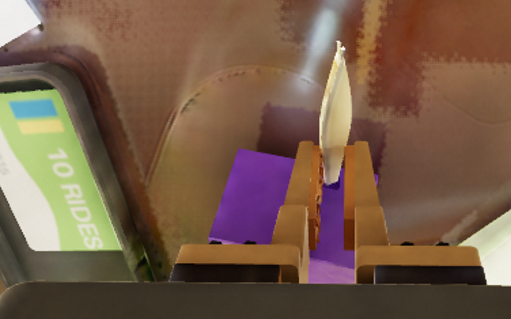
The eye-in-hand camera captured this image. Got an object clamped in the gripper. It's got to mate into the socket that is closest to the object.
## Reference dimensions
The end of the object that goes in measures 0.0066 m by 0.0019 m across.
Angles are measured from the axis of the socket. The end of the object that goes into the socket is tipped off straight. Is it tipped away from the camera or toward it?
toward
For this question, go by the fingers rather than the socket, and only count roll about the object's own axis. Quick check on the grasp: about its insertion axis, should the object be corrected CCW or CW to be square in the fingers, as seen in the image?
CW
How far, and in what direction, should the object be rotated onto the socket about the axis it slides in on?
36.8 degrees clockwise
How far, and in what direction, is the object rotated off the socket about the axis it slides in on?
36.8 degrees counterclockwise
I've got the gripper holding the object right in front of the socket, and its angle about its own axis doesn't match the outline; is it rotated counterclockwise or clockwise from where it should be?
It's rotated 36.8° counterclockwise from where it should be.
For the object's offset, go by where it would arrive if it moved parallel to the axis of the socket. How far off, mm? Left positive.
-1.3 mm
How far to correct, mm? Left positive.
1.3 mm
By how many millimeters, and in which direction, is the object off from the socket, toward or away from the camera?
8.4 mm toward the camera
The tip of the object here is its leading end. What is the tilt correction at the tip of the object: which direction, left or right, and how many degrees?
Right, 1.5°
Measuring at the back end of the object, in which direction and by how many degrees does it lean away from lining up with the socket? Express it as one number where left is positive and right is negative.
-1.5°
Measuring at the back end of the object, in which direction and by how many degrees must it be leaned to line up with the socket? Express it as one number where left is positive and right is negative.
+1.5°
